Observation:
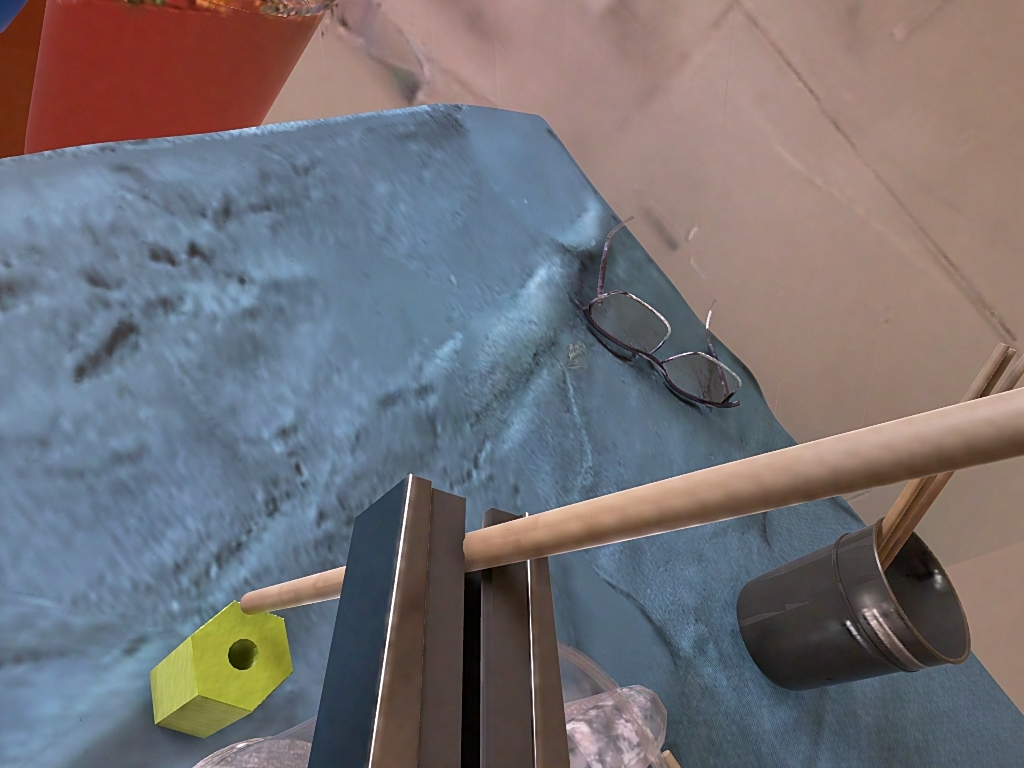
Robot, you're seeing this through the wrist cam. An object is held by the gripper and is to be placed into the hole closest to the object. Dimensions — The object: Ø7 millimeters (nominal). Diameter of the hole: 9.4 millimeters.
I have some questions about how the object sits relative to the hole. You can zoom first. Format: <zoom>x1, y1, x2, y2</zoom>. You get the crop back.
<zoom>140, 510, 350, 720</zoom>
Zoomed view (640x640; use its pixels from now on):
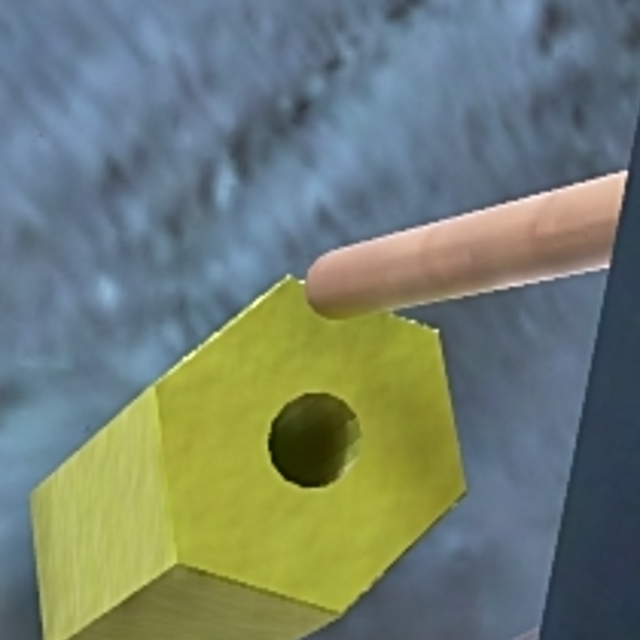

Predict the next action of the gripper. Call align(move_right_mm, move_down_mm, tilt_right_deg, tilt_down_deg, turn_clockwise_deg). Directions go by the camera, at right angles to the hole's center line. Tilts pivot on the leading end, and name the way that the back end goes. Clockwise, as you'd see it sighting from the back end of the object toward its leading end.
align(3.1, 13.2, -1, -12, 0)
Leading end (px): (337, 285)
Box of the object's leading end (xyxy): [303, 250, 371, 320]
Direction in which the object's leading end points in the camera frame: [-0.59, 0.31, 0.75]
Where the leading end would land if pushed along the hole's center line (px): (314, 304)
